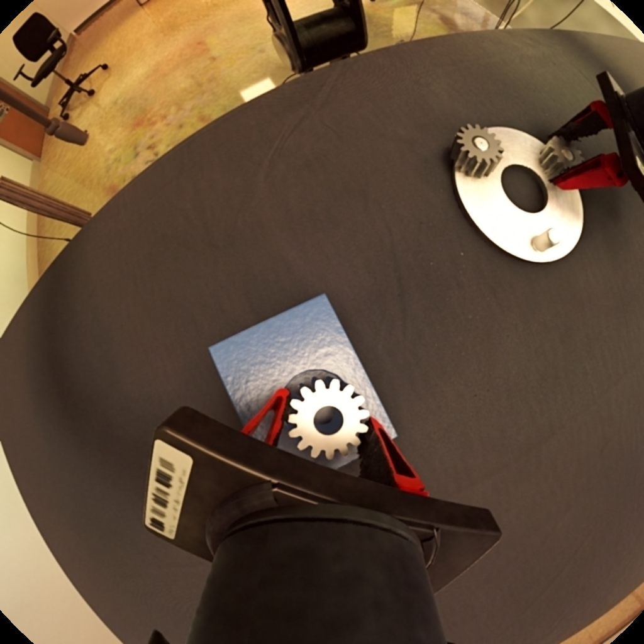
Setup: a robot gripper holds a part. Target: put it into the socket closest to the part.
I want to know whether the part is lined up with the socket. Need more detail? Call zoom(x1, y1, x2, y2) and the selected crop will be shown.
zoom(250, 340, 390, 480)
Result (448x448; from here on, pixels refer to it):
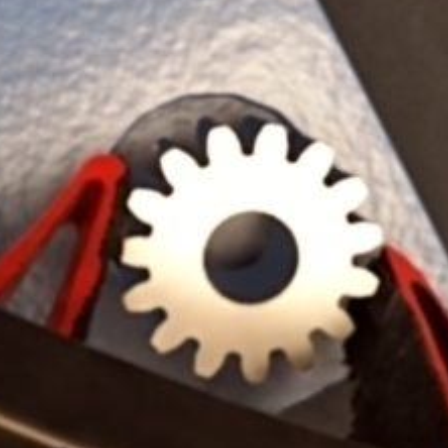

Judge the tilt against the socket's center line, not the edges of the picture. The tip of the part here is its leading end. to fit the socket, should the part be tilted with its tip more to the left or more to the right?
right

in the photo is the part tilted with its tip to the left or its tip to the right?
left

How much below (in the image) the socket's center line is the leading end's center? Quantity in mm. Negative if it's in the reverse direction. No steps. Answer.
3

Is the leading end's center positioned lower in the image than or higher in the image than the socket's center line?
lower

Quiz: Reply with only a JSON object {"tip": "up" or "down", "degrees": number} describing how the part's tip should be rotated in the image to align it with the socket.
{"tip": "down", "degrees": 5.7}

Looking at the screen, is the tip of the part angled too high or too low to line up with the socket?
Too high

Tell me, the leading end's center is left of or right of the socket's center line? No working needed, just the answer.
right

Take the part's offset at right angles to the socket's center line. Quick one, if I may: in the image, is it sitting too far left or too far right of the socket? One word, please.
right
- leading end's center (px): [231, 230]
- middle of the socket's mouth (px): [213, 210]
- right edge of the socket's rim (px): [332, 208]
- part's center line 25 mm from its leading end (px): [251, 257]
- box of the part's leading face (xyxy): [114, 115, 345, 339]
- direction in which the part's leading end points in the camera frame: [-0.12, 0.13, 0.98]
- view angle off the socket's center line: 4.5°

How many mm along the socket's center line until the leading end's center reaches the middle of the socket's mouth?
Hard to tell from nearly end-on: roughly 0 to 14 mm. A look from the side would settle it.
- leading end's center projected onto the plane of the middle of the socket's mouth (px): [230, 228]
